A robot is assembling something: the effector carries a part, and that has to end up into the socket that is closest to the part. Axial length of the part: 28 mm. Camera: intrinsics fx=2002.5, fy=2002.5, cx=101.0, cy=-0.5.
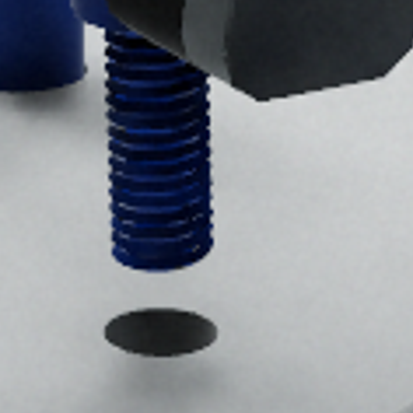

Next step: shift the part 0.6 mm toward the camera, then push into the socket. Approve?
Not yet. That move goes the wrong way. Swing the part's tail end 3° away from the camera, pivoting on its bottom. Move the part 0.6 mm away from the camera. Then push it straight in.
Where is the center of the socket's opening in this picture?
[161, 330]
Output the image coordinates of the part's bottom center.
[162, 251]
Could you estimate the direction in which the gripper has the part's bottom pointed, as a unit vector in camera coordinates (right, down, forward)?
[0.04, 0.95, 0.31]
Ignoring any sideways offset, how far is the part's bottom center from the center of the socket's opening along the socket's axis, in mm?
7.0 mm
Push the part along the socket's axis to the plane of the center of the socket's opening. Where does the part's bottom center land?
[162, 333]
